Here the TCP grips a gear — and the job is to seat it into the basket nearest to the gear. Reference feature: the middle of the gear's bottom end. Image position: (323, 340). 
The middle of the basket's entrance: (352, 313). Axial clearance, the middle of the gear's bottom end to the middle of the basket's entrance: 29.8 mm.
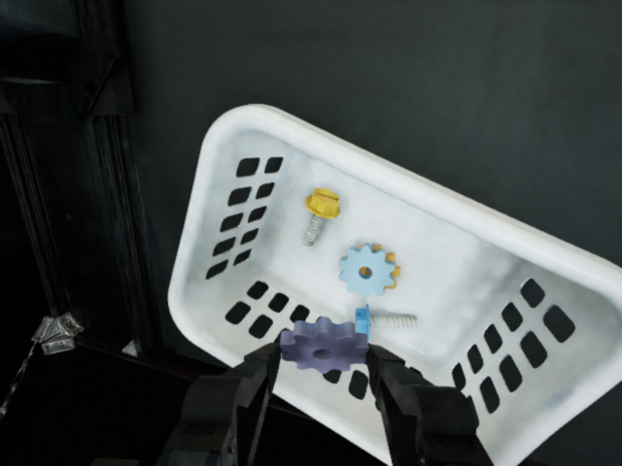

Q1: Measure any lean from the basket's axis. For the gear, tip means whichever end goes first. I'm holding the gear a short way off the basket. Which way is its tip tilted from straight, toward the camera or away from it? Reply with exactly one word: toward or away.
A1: toward
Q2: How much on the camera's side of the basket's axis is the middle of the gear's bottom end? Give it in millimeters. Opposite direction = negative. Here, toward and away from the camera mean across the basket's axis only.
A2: -6.7
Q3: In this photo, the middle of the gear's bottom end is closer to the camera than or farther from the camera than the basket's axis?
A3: farther
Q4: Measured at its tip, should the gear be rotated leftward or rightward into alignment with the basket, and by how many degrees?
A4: Rightward, 21°
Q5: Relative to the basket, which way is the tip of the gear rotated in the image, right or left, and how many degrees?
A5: Left, 21 degrees
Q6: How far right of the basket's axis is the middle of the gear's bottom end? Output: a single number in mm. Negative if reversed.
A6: -10.3
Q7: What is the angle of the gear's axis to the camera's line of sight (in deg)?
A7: 62
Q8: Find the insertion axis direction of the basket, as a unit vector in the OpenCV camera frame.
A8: [0.32, -0.31, 0.90]
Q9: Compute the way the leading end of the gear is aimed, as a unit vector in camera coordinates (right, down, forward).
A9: [0.05, -0.68, 0.73]
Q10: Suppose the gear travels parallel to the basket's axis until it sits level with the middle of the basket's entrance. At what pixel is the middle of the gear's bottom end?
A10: (335, 314)
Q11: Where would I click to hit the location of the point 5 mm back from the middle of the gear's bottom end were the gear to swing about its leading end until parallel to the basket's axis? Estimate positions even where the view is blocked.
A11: (321, 345)
